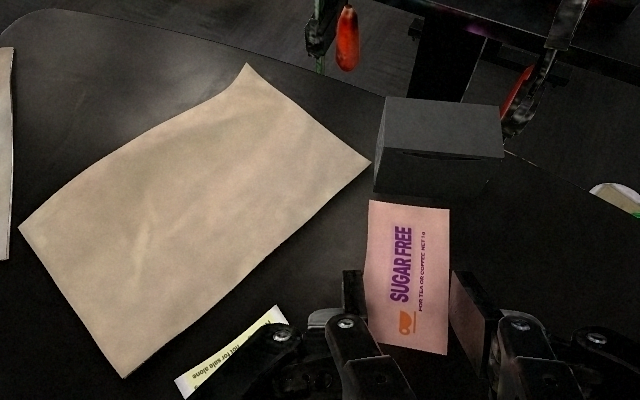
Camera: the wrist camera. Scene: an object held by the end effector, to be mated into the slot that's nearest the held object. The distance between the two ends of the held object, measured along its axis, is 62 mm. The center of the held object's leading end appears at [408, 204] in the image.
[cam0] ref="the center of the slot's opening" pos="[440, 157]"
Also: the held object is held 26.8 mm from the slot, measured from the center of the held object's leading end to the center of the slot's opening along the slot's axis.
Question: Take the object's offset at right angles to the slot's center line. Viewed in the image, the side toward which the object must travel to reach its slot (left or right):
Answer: Right

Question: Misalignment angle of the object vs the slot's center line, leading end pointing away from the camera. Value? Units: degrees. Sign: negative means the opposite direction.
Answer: -1

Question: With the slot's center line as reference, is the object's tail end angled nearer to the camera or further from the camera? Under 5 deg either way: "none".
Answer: none

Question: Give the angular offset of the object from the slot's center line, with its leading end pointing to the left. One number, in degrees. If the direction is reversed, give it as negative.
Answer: -2

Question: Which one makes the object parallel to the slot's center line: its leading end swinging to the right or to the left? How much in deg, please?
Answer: 2 deg left
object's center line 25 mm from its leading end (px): [406, 257]
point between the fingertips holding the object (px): [403, 292]
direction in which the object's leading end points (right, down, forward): [0.13, -0.88, 0.45]
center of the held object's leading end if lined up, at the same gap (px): [442, 207]
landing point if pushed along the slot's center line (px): [409, 155]
